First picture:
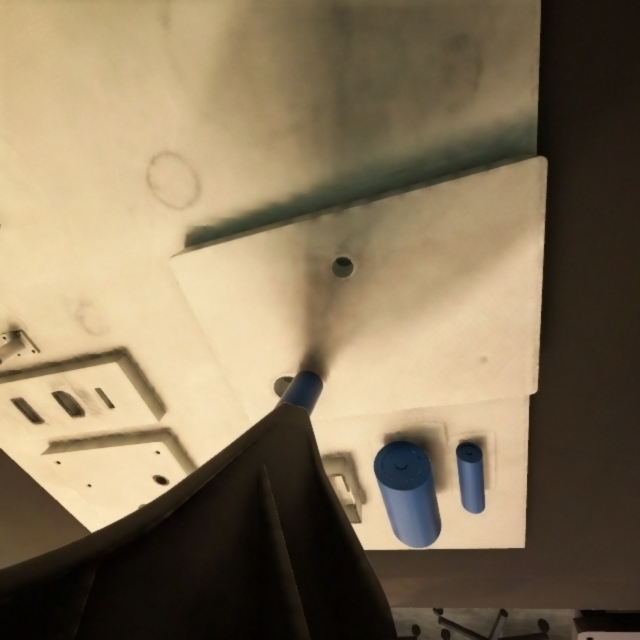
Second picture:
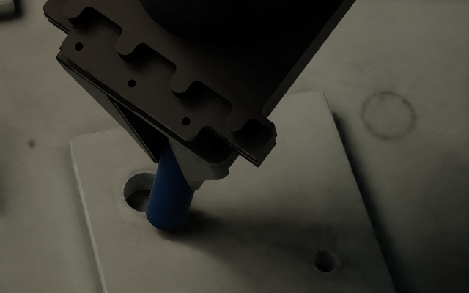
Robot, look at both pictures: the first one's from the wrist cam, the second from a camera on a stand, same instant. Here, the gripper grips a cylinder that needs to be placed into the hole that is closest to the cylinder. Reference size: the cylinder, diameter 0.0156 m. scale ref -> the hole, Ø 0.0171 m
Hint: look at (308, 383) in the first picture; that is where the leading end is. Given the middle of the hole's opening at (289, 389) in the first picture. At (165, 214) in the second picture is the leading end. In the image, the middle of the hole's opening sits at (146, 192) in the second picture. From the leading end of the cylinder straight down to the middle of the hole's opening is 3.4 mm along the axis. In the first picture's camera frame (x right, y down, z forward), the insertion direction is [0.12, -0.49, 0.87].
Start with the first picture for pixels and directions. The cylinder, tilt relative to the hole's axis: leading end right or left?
Right

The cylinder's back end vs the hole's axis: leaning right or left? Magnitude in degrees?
Left, 10°

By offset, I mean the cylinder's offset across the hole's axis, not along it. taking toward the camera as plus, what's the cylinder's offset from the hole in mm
+10.2 mm

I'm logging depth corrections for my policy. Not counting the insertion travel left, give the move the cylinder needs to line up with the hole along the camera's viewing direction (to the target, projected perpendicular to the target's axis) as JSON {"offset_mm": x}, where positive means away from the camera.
{"offset_mm": 10.2}

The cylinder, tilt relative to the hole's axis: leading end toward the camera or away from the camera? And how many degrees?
Away, 5°

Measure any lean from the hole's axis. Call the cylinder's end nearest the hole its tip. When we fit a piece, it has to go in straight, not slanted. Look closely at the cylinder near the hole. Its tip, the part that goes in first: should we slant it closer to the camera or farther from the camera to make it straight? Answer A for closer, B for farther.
A

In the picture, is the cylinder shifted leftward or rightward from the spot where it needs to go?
It's shifted rightward.

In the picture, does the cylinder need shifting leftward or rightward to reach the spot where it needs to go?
It needs shifting leftward.
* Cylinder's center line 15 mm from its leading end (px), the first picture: (299, 400)
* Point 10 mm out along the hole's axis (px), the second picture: (146, 179)
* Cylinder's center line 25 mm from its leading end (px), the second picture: (177, 175)
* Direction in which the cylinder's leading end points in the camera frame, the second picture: [-0.21, 0.61, 0.76]
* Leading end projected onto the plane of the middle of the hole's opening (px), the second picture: (165, 218)
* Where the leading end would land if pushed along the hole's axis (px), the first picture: (309, 379)

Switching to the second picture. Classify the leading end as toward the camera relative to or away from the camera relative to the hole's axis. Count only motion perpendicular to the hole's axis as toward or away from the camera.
Toward

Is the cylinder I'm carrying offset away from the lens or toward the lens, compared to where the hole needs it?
It's offset toward the lens.
